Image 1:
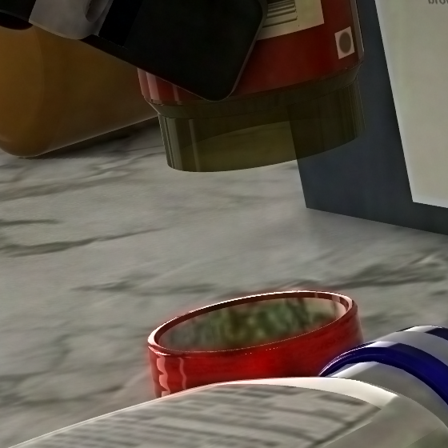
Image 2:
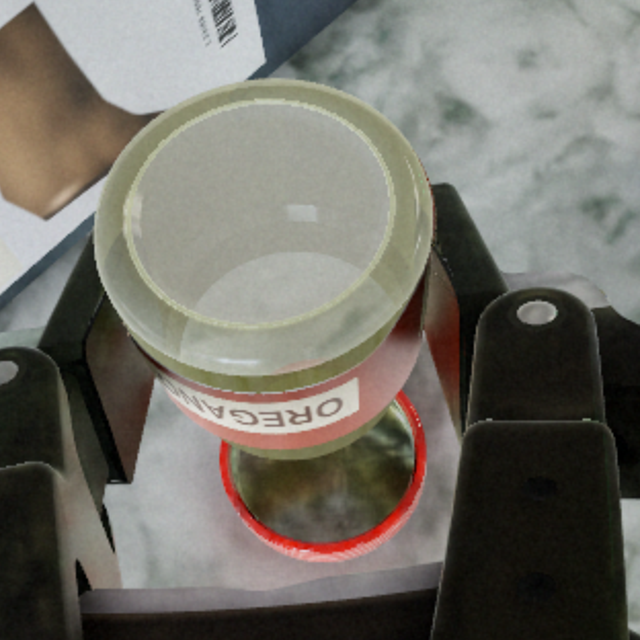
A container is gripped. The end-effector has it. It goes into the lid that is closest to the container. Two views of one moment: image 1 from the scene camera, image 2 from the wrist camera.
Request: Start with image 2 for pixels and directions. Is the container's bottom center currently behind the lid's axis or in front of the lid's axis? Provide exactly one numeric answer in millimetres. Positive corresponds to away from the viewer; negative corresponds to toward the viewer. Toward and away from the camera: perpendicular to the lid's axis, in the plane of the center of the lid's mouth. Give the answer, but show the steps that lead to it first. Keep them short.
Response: Image 2: bottom at (291, 350), lid at (321, 451)
Image 1: bottom at (266, 144), lid at (251, 321)
Let g be the gap along the axis, d the offset away from image 2's camera, and s the offset to the right in image 2
s ≈ 0.2 mm
In image 2 it looks 18.6 mm out along the axis: 0.28 g + 0.96 d = 18.6
In image 1 it looks 34.0 mm out along the axis: 0.97 g - 0.02 d - 0.25 s = 34.0
Solving: g = 35.3 mm, d = 9.1 mm
Answer: 9.1
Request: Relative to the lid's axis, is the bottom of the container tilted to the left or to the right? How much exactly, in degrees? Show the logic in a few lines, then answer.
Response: Bottom at (291, 350)
30 mm back along its center line: (272, 271)
If it were straight, that would be at (268, 271)
The difference has a component of 4.2 px to the right
At about 6.94 px/mm, that's 4.2 / 6.94 = 0.6 mm
Its top leans asin(0.6 / 30) = 1° that way, so its bottom points to the left
Answer: 1° left
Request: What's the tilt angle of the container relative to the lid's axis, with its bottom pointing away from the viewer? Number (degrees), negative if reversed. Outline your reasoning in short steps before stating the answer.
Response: Bottom at (291, 350)
30 mm back along its center line: (272, 271)
If it were straight, that would be at (268, 271)
The difference has a component of 1.4 px toward the viewer
At about 6.04 px/mm, that's 1.4 / 6.04 = 0.2 mm
Its top leans asin(0.2 / 30) = 0° that way
Answer: 0
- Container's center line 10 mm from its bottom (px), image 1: (257, 95)
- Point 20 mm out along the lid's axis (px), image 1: (234, 226)
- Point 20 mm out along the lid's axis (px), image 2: (313, 423)
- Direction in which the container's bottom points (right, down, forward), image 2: [0.10, 0.59, 0.80]
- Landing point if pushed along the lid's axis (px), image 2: (310, 412)
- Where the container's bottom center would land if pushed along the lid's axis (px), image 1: (295, 314)
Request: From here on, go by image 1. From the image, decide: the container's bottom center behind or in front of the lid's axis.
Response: In front
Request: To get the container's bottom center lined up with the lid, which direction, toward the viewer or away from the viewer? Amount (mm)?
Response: 0.8 mm away
